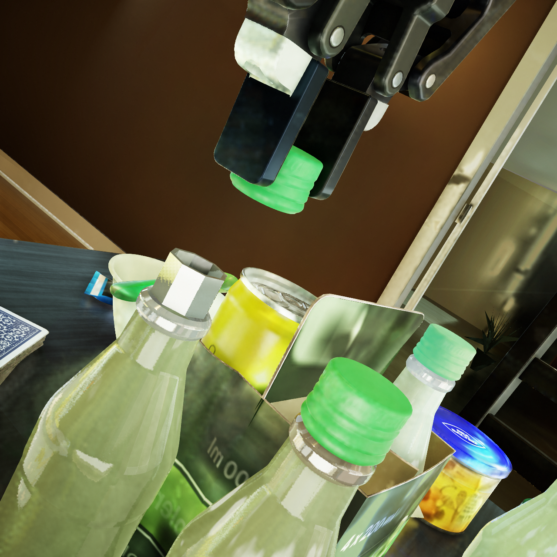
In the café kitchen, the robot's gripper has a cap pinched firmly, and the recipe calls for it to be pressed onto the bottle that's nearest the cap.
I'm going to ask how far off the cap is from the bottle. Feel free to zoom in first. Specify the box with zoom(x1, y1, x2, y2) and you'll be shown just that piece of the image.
zoom(140, 110, 350, 320)
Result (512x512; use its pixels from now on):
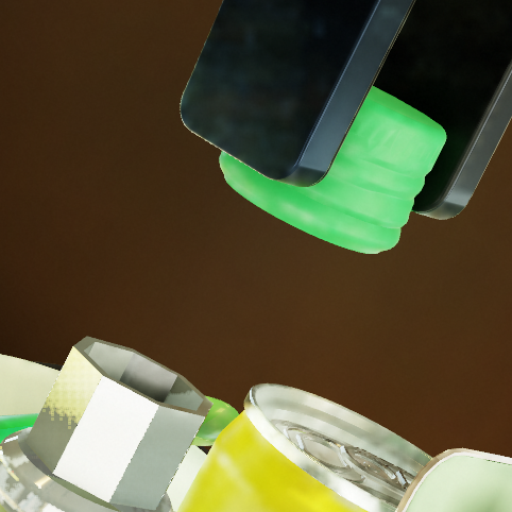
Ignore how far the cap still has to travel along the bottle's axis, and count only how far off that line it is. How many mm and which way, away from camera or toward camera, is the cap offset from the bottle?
6.4 mm away from the camera.
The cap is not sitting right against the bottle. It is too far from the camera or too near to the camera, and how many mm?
Too far from the camera, by 6.4 mm.
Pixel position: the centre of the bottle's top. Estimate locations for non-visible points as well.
(145, 375)
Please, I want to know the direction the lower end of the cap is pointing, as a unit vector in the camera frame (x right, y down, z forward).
[-0.44, 0.85, 0.29]
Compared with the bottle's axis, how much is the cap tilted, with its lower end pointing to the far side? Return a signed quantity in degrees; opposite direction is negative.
+4
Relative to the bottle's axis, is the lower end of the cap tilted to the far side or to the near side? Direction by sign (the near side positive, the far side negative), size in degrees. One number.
-4
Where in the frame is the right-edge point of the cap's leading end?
(388, 255)
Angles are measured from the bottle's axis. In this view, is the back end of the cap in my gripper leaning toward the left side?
Yes
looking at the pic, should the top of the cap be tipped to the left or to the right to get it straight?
right
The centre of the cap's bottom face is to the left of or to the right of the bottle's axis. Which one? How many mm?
Right, 8.4 mm
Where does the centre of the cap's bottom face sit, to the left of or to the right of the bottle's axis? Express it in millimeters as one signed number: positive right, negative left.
+8.4
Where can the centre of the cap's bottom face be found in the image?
(302, 213)
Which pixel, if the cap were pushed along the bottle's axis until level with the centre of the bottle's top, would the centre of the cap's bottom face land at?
(206, 394)
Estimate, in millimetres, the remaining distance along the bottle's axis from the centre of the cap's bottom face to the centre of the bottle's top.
28.1 mm
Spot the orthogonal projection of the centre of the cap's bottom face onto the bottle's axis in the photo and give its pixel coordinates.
(243, 186)
